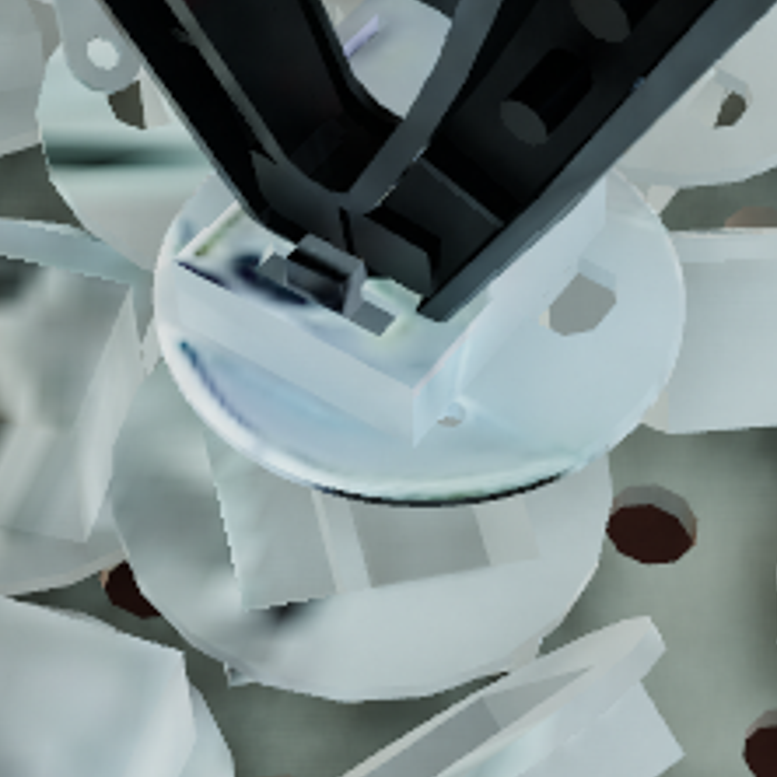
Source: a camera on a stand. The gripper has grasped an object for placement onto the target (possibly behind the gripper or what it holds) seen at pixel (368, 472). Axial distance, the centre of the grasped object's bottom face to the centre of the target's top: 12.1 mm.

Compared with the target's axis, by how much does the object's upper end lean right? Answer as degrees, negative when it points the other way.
-4
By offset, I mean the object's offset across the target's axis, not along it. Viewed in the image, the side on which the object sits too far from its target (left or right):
Right
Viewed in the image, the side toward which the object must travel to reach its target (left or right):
Left
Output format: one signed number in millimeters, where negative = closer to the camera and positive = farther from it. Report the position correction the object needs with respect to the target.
-5
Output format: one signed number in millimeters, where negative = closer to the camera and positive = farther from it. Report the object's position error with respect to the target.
5
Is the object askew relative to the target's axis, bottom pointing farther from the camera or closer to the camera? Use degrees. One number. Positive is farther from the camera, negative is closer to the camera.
-1
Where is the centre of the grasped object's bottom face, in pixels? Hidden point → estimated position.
[426, 310]
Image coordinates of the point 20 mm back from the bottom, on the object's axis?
[425, 88]
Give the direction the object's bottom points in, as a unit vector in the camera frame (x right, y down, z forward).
[-0.17, 0.58, 0.80]
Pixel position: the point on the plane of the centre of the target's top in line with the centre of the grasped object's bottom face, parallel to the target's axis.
[415, 416]
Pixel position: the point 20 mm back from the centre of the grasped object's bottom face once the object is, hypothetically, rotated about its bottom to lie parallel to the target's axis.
[448, 97]
